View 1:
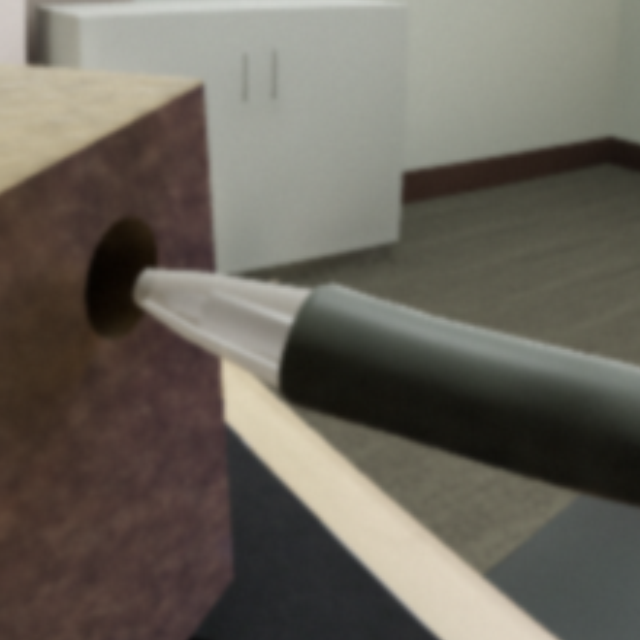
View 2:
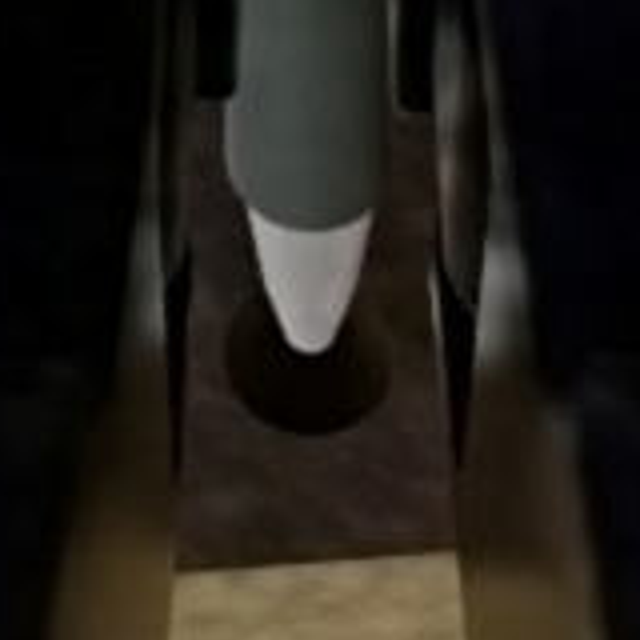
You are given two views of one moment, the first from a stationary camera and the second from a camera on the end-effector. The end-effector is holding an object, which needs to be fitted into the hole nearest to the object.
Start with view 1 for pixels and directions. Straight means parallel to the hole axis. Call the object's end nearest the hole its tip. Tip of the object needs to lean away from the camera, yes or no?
Yes
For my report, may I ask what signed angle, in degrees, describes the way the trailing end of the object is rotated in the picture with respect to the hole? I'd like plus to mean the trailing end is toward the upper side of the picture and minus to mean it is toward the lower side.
-6°
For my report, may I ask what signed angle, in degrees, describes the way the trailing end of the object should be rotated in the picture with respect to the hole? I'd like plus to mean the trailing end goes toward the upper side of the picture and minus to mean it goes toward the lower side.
+6°
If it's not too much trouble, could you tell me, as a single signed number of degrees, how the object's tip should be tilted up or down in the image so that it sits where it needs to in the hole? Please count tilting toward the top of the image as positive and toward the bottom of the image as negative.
-6°
